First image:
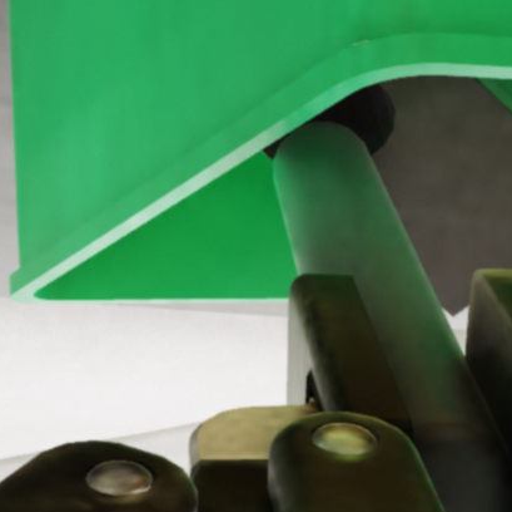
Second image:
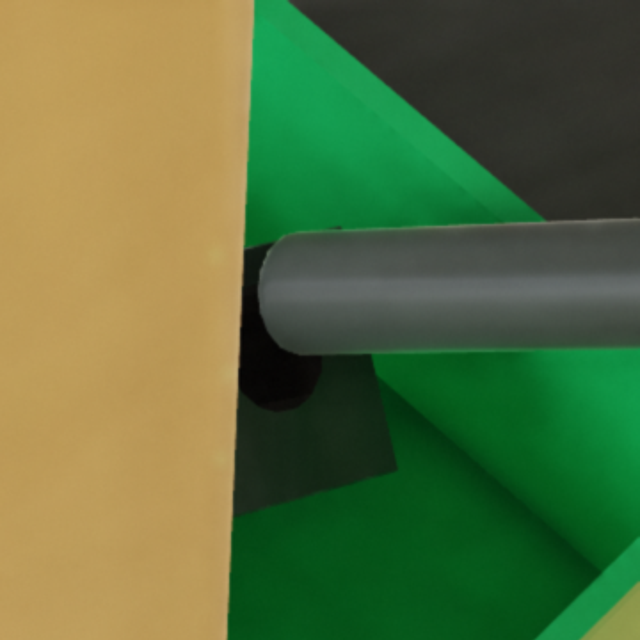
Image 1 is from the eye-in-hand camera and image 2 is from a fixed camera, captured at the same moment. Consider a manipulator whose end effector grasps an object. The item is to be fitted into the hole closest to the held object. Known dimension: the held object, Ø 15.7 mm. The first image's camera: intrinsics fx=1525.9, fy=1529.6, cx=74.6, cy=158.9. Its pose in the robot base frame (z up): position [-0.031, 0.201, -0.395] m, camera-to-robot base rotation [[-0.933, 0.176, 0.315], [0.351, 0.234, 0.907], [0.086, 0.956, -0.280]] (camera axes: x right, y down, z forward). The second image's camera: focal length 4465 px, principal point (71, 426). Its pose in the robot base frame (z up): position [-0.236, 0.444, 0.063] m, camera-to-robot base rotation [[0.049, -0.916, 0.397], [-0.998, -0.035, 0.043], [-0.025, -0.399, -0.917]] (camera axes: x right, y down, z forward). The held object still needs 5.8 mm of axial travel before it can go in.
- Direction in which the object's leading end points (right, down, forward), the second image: [-0.78, 0.00, 0.63]
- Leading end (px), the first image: (320, 165)
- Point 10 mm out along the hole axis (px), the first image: (350, 151)
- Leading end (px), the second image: (288, 293)
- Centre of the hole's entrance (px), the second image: (273, 346)
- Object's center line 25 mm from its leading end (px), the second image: (449, 288)
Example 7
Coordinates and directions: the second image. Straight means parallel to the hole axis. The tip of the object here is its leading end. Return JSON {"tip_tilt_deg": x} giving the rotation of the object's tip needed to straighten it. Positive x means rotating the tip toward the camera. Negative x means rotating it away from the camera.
{"tip_tilt_deg": -10}
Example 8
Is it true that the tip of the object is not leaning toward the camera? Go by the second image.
No
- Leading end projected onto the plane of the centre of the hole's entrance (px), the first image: (316, 146)
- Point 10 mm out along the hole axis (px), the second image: (325, 335)
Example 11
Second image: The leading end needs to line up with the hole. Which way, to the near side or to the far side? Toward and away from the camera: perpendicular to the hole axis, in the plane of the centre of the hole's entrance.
Far side
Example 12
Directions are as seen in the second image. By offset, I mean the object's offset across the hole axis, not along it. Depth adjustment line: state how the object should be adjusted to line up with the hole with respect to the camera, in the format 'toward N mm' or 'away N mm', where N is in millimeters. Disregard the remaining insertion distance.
away 0.8 mm
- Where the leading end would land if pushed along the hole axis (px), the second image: (258, 300)
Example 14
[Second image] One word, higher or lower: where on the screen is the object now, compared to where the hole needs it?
higher
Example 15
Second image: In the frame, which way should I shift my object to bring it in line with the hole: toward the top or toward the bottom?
bottom
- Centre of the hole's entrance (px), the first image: (342, 120)
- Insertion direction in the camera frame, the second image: [-0.63, 0.13, 0.76]
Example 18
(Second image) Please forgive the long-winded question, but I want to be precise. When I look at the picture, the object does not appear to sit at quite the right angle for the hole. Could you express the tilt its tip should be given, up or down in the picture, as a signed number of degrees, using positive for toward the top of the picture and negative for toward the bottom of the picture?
-9°
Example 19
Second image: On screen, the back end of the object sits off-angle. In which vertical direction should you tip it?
Up
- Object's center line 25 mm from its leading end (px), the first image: (339, 218)
